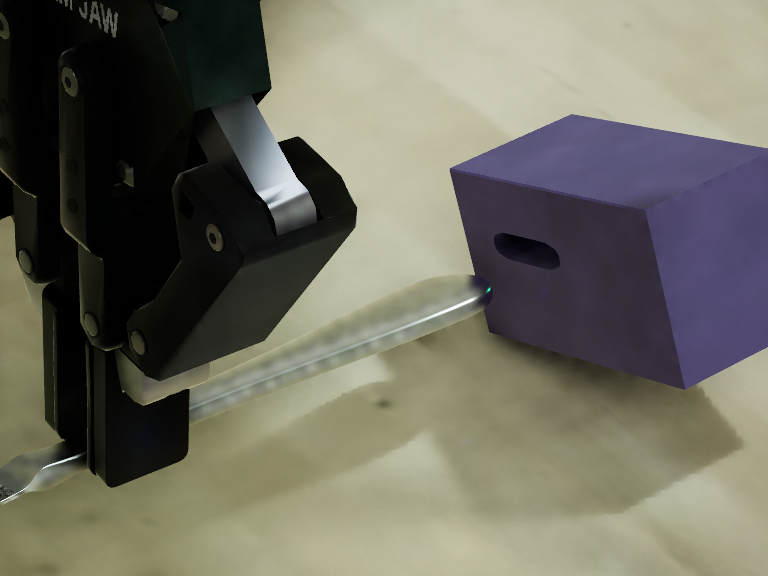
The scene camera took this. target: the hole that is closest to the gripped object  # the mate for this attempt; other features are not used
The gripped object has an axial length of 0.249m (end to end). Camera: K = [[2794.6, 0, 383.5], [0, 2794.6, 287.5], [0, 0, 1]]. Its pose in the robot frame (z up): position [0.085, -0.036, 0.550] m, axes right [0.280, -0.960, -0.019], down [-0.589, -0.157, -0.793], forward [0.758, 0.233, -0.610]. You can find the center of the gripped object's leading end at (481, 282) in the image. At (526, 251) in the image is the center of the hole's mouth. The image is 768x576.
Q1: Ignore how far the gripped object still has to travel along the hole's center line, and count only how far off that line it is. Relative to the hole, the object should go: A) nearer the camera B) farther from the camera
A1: A
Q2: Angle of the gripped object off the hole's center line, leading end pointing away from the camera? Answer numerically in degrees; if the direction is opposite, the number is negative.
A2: 1
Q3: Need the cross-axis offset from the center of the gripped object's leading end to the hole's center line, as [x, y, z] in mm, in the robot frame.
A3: [-2.1, -2.8, 6.3]
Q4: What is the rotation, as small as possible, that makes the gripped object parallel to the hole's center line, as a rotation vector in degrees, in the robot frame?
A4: [-1, -2, 0]
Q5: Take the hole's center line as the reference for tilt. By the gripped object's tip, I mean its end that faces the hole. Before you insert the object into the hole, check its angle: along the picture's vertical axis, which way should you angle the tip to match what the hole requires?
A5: Up
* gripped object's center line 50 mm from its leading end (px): (303, 358)
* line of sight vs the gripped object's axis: 60°
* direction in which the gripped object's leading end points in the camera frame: [0.81, -0.34, 0.48]
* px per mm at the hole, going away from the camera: 2.2
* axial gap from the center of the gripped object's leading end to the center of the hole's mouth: 10.5 mm
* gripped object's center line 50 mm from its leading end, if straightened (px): (304, 365)
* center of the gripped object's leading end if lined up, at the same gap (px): (490, 267)
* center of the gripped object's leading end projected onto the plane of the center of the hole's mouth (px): (516, 265)
